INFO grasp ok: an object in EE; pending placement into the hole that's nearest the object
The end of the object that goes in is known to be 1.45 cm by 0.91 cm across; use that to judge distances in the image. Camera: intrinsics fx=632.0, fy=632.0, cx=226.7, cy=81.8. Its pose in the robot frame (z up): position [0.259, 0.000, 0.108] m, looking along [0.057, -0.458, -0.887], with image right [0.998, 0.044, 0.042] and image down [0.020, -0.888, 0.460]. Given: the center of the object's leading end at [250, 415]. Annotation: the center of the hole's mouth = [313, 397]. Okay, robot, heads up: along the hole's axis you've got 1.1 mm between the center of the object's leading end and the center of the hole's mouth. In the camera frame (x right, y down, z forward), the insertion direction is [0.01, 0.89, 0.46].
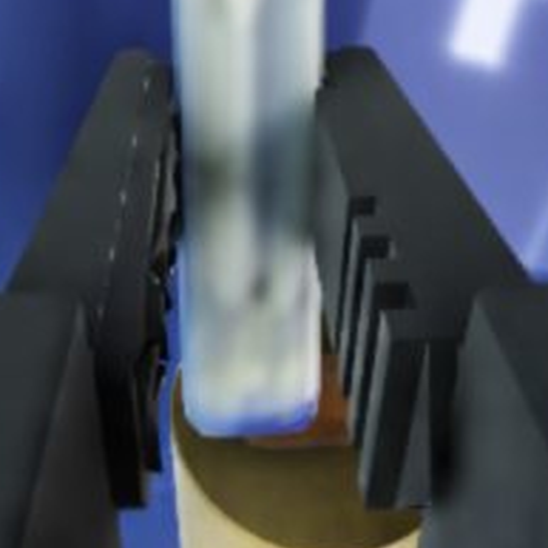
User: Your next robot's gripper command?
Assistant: Tilt the object's tail end 2.6° to the right and 17.8° toward the viewer, pivoting on its leading end. Move the object 7.0 mm to the right and 3.9 mm away from the viewer. Then guide it straight in.
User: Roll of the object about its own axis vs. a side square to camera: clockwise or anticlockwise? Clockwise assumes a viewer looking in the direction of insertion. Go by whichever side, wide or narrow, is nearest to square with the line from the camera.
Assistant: anticlockwise
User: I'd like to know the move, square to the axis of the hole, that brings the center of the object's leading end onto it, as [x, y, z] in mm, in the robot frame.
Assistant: [7.5, 0.4, -2.7]
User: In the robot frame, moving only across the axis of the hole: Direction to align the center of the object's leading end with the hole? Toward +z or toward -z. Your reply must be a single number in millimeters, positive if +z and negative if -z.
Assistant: -2.7
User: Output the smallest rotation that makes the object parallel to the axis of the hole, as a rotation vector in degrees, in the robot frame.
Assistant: [18, 1, 0]
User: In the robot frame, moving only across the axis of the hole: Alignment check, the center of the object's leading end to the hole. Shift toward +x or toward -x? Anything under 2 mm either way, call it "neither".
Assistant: +x
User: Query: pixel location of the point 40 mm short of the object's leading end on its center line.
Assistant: [243, 53]
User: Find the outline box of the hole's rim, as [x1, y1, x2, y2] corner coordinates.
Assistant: [242, 355, 394, 444]
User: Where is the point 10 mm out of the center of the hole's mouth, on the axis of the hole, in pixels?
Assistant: [318, 335]
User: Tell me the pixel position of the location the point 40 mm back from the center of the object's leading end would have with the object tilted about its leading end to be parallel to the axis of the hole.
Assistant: [252, 95]
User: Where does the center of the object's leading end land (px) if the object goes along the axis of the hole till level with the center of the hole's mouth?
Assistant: [250, 422]
